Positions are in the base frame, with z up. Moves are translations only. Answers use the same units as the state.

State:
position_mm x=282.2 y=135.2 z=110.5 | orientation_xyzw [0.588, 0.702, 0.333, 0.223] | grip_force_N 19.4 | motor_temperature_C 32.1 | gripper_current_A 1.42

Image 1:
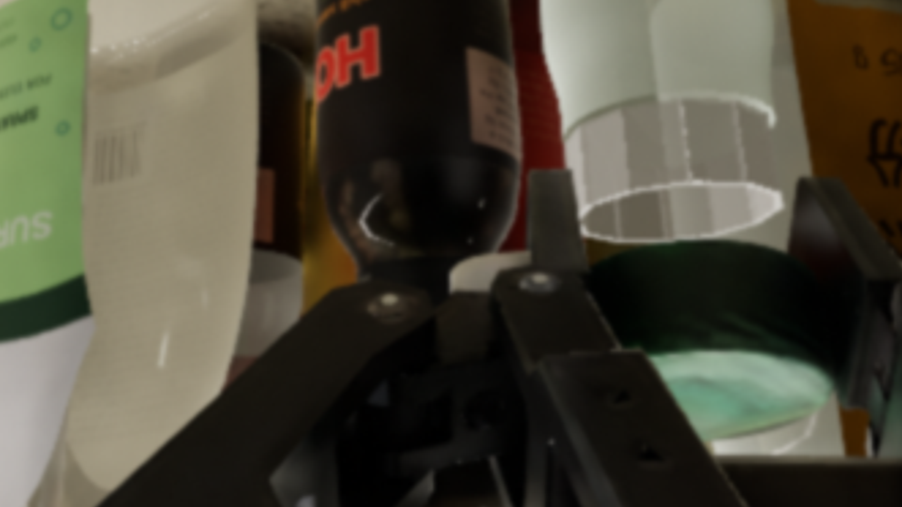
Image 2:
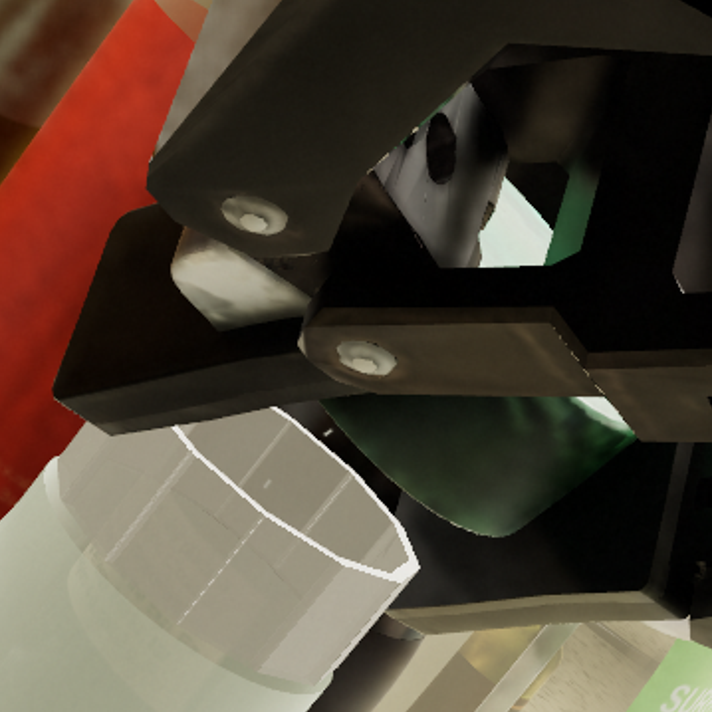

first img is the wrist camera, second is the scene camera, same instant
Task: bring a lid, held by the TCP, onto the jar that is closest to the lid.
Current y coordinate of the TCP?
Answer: 135.2
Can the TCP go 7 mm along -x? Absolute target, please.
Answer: x=275.2 y=135.2 z=110.5
